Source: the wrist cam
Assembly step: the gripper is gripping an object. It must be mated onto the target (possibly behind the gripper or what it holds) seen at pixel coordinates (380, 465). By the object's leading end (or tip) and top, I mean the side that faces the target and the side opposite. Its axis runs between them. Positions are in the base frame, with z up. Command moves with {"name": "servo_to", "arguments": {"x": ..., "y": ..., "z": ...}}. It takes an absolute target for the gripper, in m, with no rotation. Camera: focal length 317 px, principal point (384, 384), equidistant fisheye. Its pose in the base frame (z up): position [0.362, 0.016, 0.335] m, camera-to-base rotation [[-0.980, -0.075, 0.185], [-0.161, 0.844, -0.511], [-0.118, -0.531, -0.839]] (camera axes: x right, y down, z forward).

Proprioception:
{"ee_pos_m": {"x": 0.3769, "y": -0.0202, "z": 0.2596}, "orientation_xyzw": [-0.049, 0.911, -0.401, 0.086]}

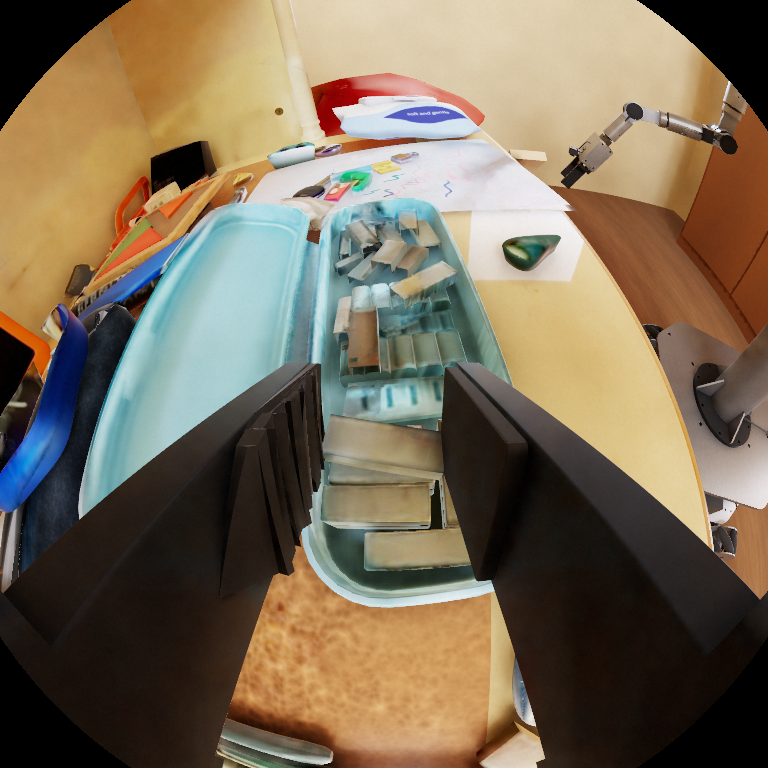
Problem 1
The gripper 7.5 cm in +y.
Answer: {"name": "servo_to", "arguments": {"x": 0.3769, "y": 0.0548, "z": 0.2596}}
